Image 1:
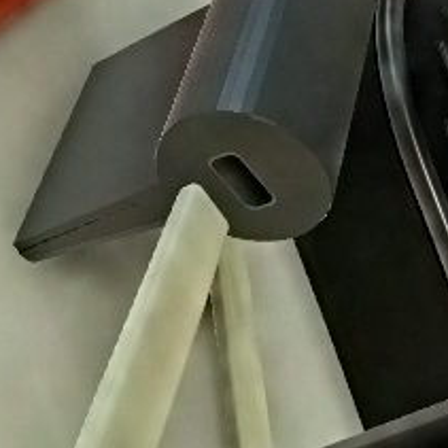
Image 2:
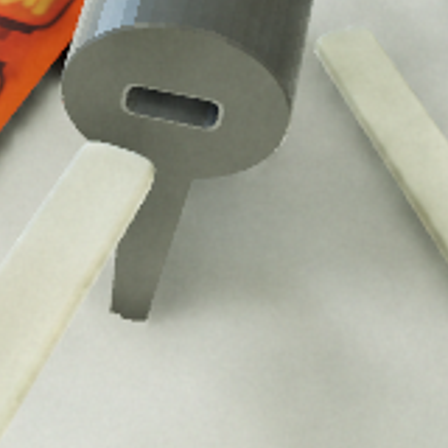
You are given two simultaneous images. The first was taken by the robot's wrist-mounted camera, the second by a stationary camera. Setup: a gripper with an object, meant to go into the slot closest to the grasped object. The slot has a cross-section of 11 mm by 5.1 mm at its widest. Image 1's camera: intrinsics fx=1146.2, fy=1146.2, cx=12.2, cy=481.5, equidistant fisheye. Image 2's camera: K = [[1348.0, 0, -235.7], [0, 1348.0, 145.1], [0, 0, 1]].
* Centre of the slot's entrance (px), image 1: (242, 181)
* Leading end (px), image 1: (206, 204)
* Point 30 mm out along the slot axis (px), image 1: (193, 339)
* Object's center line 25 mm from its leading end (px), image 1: (169, 307)
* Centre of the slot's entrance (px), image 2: (171, 107)
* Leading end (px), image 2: (122, 155)
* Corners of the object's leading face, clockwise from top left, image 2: (89, 132), (160, 157), (155, 179), (85, 154)
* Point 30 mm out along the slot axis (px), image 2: (121, 306)
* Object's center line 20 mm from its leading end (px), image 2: (57, 257)
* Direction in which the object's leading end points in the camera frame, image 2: [0.53, -0.56, 0.64]
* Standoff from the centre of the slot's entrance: 8.0 mm
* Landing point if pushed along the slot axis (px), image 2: (135, 107)
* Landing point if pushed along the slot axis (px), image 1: (219, 165)
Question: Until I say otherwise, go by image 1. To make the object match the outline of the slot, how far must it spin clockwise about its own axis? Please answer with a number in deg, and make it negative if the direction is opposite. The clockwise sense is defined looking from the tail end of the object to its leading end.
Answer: 1
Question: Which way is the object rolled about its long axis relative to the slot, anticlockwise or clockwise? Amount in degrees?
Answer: 1° anticlockwise
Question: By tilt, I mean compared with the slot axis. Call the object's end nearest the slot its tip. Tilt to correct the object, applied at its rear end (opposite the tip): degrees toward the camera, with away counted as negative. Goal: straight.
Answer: -15°
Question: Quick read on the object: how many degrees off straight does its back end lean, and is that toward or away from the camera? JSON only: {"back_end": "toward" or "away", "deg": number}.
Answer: {"back_end": "toward", "deg": 15}
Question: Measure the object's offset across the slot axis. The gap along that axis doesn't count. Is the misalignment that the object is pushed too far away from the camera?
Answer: No
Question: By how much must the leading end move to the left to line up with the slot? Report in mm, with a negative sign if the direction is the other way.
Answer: -4.0
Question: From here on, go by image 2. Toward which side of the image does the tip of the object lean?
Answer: Right
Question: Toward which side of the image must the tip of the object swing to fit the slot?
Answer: Left
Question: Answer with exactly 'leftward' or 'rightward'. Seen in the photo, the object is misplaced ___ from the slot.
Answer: leftward
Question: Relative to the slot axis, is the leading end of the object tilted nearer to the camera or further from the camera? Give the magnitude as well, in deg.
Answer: 11° further
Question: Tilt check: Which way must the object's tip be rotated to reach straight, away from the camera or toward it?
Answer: The tip must be rotated 11° toward the camera.
